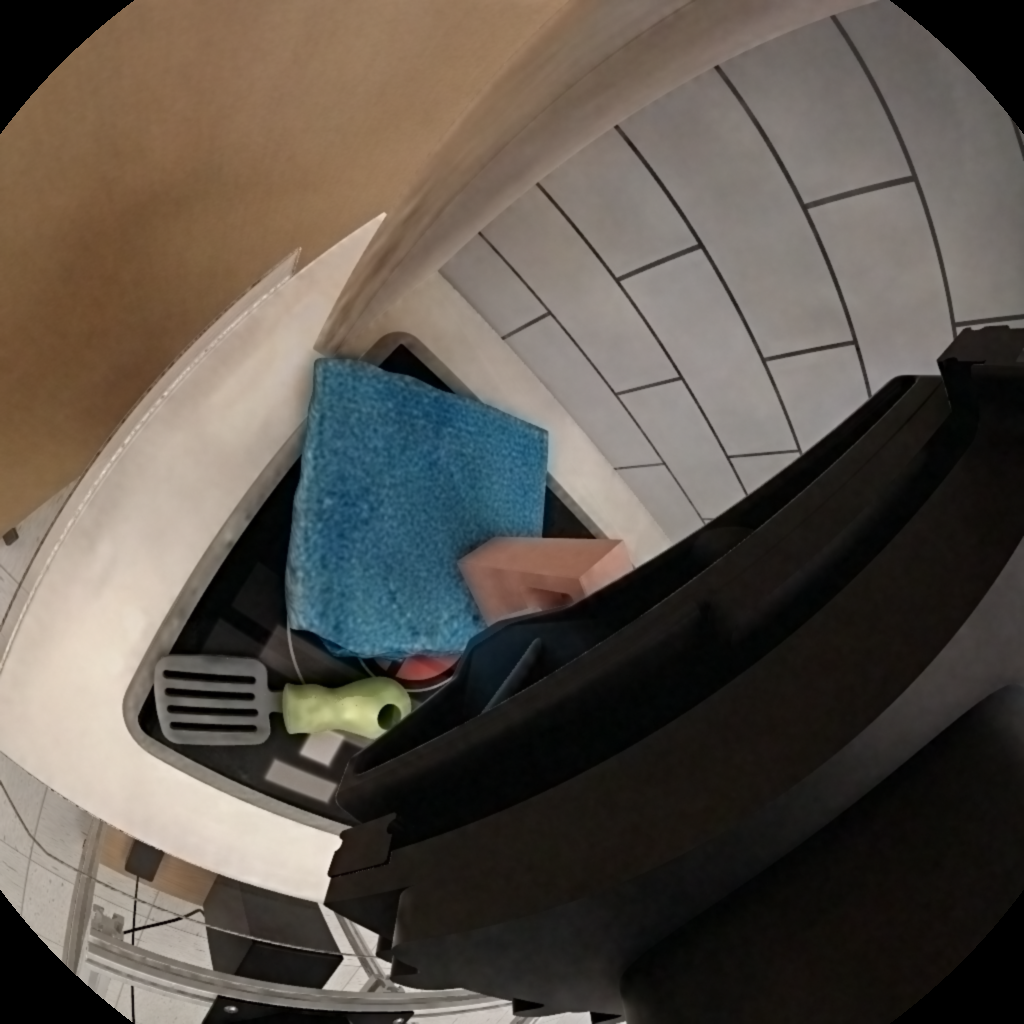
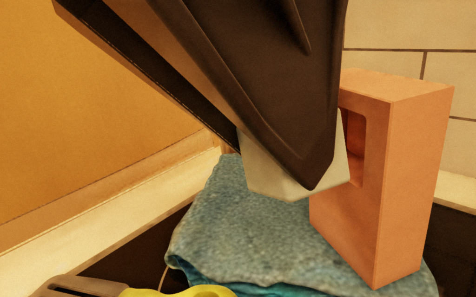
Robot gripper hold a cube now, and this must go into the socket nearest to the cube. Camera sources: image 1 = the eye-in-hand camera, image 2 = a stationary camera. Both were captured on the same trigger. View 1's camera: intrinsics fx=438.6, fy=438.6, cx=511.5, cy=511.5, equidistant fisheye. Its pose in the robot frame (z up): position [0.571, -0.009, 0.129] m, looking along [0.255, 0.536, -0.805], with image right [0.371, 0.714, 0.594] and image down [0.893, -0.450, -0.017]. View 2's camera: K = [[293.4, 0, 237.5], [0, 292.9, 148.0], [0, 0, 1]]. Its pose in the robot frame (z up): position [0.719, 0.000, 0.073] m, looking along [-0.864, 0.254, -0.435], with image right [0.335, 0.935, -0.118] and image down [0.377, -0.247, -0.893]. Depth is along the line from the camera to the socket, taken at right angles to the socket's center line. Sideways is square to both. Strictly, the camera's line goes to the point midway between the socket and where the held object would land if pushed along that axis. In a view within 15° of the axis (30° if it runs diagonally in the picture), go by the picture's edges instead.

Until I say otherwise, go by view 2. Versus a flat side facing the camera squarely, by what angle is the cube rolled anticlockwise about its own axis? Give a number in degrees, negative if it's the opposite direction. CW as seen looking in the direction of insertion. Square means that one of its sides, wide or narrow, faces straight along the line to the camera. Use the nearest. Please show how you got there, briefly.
Across its leading end, its midline runs from [314, 109] to [324, 177]
Square to the camera, that would run from [310, 110] to [328, 177]
So it's rolled about 10° clockwise
=> -10
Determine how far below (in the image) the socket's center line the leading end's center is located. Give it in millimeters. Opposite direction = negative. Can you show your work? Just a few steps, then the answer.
Leading end at [319, 143], socket at [337, 141]
Gap along the axis ≈ 6.8 mm
Pushed straight in, it lands at [337, 139]
Its miss has a component of 1.8 px toward the top of the picture
Scale that way ≈ 2.94 px/mm
Offset = 1.8 / 2.94 = 0.6 mm
=> -0.6
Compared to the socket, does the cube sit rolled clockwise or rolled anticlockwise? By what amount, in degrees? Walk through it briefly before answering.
Across its leading end, its midline runs from [314, 109] to [324, 177]
Matched to the socket, that would run from [322, 110] to [317, 174]
So it's rolled about 19° anticlockwise
=> anticlockwise, 19°
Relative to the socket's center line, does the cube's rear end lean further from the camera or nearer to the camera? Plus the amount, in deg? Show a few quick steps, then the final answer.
Leading end at [319, 143]
20 mm back along its center line: [269, 156]
If it were straight, that would be at [265, 159]
The difference has a component of 4.0 px nearer to the camera
At about 1.09 px/mm, that's 4.0 / 1.09 = 3.7 mm
Its rear end leans asin(3.7 / 20) = 11° that way, so its leading end points further from the camera
=> nearer, 11°
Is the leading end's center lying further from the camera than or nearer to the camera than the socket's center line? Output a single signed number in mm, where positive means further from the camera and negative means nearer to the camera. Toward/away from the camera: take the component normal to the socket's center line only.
-0.4
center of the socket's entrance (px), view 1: [557, 623]
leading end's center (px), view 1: [544, 636]
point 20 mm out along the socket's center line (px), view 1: [512, 661]
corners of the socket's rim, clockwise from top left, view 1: [517, 584], [570, 593], [598, 663], [545, 647]
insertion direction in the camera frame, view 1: [0.71, -0.45, 0.54]
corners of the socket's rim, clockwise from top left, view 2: [314, 96], [367, 116], [362, 190], [315, 158]
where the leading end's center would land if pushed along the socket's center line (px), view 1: [558, 624]
